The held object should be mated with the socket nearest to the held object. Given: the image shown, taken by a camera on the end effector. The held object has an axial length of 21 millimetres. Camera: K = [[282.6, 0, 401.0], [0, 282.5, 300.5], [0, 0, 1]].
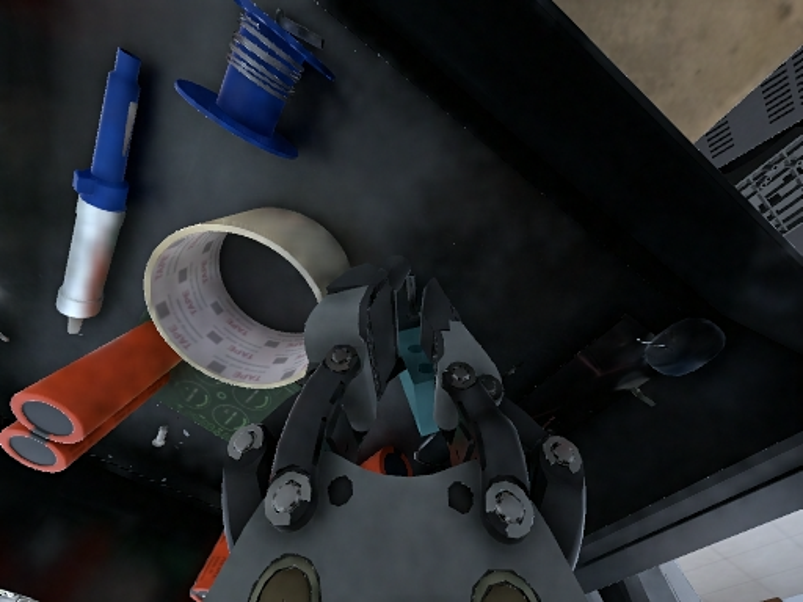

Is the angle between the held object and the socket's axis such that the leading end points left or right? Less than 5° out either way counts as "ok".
ok
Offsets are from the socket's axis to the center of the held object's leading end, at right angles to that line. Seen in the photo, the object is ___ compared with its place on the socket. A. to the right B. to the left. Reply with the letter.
B
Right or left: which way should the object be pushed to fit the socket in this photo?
It should be pushed to the right.
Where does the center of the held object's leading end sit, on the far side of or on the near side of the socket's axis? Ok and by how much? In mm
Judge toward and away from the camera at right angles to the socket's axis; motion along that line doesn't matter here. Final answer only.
0.6 mm to the far side
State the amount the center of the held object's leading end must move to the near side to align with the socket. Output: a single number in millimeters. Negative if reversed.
+0.6
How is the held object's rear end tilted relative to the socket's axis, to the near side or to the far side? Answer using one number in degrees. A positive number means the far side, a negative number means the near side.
+4
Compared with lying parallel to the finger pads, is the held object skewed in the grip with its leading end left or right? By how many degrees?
6° right
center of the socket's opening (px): (425, 368)
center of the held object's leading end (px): (414, 318)
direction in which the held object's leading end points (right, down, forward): [0.11, 0.93, 0.34]
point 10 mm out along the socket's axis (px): (423, 352)
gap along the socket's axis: 29.3 mm
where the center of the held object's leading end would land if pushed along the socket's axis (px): (421, 367)
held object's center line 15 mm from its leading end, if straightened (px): (410, 288)
